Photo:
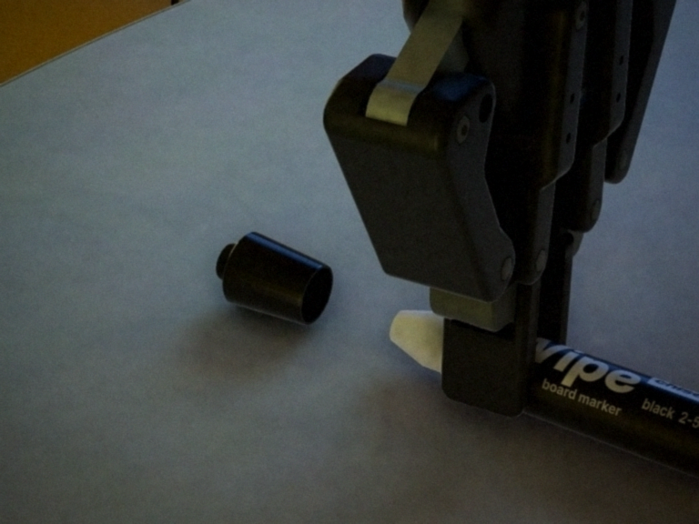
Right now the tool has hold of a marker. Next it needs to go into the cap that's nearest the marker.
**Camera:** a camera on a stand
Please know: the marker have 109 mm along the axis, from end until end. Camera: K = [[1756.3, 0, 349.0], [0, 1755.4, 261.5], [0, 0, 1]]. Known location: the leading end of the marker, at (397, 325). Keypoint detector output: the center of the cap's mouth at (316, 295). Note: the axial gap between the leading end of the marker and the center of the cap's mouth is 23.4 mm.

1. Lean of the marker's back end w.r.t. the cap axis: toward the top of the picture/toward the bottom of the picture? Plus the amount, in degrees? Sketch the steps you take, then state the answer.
Leading end at (397, 325)
50 mm back along its center line: (580, 392)
If it were straight, that would be at (580, 394)
The difference has a component of 1.9 px toward the top of the picture
At about 4.2 px/mm, that's 1.9 / 4.2 = 0.5 mm
Its back end leans asin(0.5 / 50) = 1° that way, so its leading end points toward the bottom of the picture
So: Up, 1 deg

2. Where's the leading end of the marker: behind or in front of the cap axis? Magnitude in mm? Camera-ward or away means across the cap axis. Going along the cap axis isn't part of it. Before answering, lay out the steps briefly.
Leading end at (397, 325), cap at (316, 295)
Gap along the axis ≈ 23.4 mm
Pushed straight in, it lands at (317, 295)
Its miss has a component of 1.2 px away from the viewer
Scale that way ≈ 1.64 px/mm
Offset = 1.2 / 1.64 = 0.7 mm
So: Behind, 0.7 mm

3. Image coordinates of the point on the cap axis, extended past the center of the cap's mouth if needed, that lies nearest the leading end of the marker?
(396, 325)
